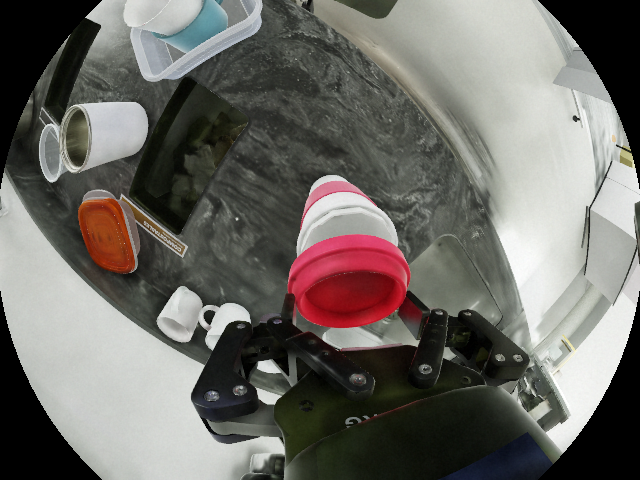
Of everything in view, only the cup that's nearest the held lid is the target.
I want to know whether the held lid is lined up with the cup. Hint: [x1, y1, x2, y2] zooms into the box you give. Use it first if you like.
[270, 170, 460, 360]
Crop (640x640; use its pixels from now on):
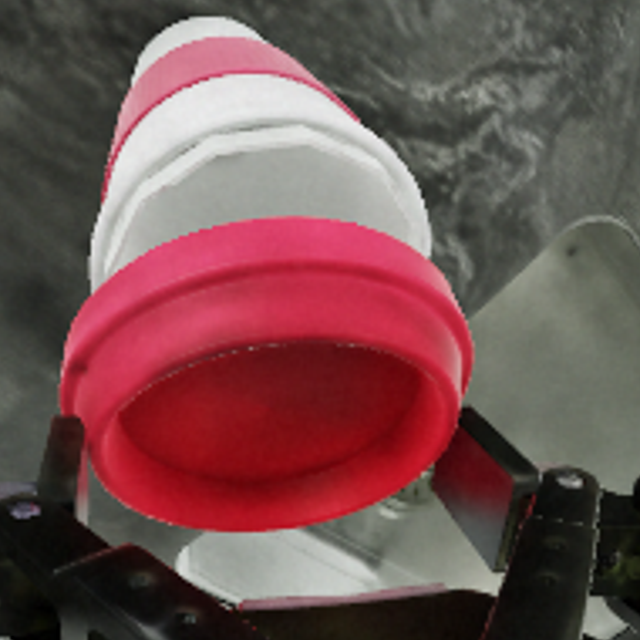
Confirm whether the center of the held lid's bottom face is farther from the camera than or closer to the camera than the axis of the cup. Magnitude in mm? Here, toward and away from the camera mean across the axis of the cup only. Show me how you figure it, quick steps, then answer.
Leading end at (265, 367), cup at (271, 293)
Gap along the axis ≈ 21.7 mm
Pushed straight on, it lands at (252, 313)
Its miss has a component of 14.5 px farther from the camera
Scale that way ≈ 3.31 px/mm
Offset = 14.5 / 3.31 = 4.4 mm
Answer: Farther, 4.4 mm
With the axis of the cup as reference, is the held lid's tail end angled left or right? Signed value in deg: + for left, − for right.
+5
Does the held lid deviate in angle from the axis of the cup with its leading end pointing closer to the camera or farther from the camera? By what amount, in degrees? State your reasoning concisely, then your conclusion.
If it were straight, the held lid would be seen about 39° from end-on
It's seen about 53° from end-on
Its tail end leans 53 - 39 = 14° farther from the camera, so its leading end points closer to the camera
Answer: Closer, 14 degrees
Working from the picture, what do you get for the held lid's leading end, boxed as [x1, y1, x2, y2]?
[64, 215, 457, 467]
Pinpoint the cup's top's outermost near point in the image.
(231, 145)
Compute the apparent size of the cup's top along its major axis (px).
322 px
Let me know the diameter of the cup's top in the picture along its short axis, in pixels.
268 px
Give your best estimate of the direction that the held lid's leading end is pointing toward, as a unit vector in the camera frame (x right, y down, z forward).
[-0.03, -0.67, 0.74]
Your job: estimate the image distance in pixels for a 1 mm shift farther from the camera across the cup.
3.4
